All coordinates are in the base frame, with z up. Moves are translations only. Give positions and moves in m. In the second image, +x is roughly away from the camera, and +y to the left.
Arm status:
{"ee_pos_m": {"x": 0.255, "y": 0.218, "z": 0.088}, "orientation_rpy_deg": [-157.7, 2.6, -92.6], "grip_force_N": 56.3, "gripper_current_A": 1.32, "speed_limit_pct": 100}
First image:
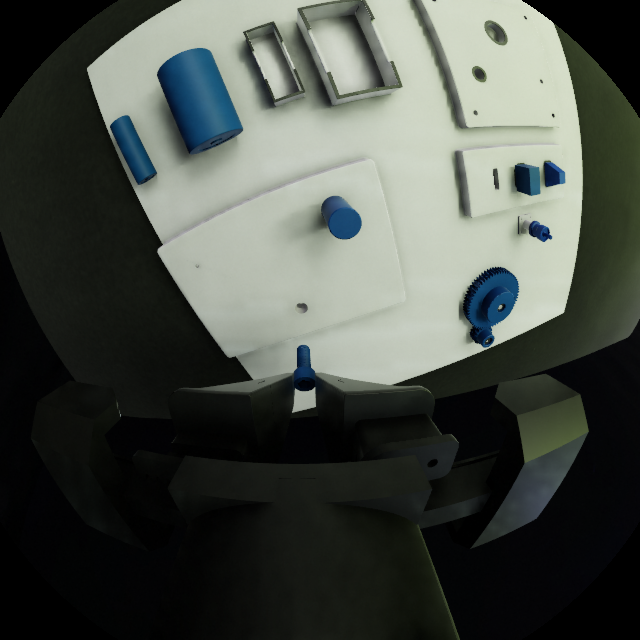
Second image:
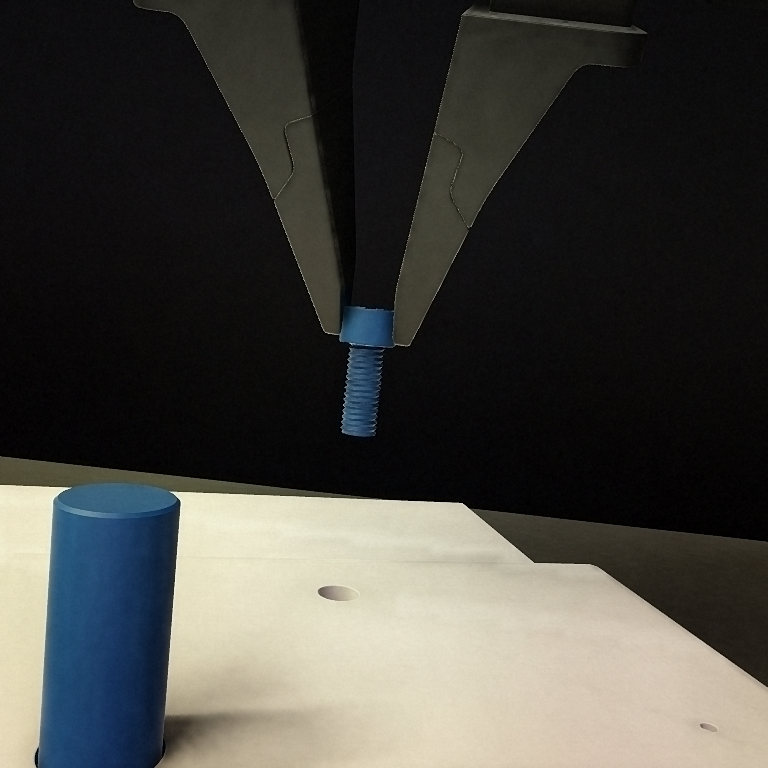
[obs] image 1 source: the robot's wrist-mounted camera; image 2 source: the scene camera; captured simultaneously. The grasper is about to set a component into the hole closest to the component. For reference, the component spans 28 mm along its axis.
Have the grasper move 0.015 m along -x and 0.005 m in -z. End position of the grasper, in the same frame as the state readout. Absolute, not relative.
{"x": 0.240, "y": 0.218, "z": 0.083}
